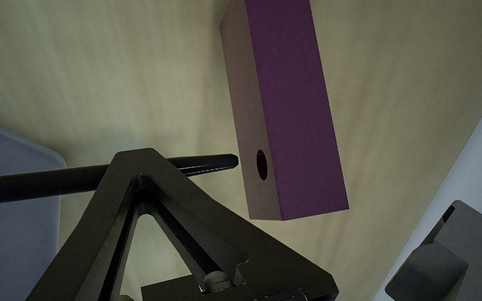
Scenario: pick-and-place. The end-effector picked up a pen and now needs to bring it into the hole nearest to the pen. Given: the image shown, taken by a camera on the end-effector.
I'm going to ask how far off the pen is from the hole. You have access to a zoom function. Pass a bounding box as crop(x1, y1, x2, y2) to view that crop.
crop(170, 110, 300, 240)
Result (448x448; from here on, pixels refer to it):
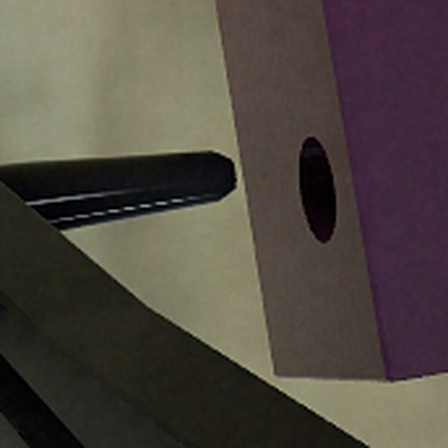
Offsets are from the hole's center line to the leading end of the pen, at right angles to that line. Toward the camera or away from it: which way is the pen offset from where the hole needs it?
Away
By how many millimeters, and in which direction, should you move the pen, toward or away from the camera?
4.0 mm toward the camera
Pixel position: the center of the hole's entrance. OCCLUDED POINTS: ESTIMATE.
(316, 189)
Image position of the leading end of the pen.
(232, 174)
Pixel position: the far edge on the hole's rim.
(300, 191)
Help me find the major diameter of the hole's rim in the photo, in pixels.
108
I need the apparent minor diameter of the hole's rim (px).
35
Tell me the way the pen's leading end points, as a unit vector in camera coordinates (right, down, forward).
[0.96, -0.11, 0.27]
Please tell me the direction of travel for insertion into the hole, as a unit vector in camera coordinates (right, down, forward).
[0.95, -0.12, 0.27]
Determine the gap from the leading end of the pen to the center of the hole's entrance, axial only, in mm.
8.2
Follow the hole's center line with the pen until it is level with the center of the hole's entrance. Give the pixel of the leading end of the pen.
(302, 165)
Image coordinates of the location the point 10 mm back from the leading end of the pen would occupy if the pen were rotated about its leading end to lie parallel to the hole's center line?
(143, 185)
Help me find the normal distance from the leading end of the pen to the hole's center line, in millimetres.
4.9
